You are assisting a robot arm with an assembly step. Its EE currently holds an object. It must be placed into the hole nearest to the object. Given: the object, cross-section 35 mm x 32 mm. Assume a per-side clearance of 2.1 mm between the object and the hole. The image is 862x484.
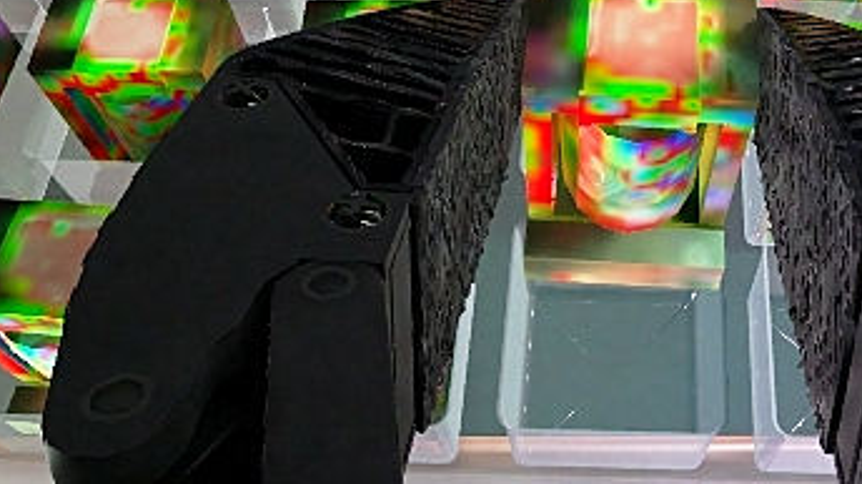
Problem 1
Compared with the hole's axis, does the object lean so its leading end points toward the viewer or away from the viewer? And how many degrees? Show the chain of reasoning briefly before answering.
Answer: Leading end at [624, 201]
50 mm back along its center line: [642, 42]
If it were straight, that would be at [642, 42]
The difference has a component of 0.5 px away from the viewer
At about 5.86 px/mm, that's 0.5 / 5.86 = 0.1 mm
Its top leans asin(0.1 / 50) = 0° that way
Answer: 0°
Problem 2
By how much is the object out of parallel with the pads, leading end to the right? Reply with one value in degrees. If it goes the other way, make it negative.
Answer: -1
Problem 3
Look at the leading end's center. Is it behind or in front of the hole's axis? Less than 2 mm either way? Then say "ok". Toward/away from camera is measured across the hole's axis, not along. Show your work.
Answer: Leading end at [624, 201], hole at [616, 319]
Gap along the axis ≈ 18.5 mm
Pushed straight in, it lands at [619, 244]
Its miss has a component of 75.0 px away from the viewer
Scale that way ≈ 5.04 px/mm
Offset = 75.0 / 5.04 = 14.9 mm
Answer: Behind
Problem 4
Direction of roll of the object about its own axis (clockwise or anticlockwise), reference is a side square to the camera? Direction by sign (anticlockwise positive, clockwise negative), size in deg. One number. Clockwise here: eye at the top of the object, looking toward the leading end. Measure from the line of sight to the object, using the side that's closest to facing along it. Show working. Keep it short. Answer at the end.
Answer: Across its leading end, its midline runs from [552, 197] to [696, 206]
Square to the camera, that would run from [552, 193] to [696, 209]
So it's rolled about 3° anticlockwise
Answer: 3
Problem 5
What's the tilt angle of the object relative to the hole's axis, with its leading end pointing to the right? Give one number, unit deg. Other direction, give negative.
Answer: 0
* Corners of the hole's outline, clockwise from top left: [515, 215], [721, 223], [728, 436], [496, 429]
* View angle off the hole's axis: 20°
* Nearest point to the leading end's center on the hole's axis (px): [620, 281]
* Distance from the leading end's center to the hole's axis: 14.9 mm
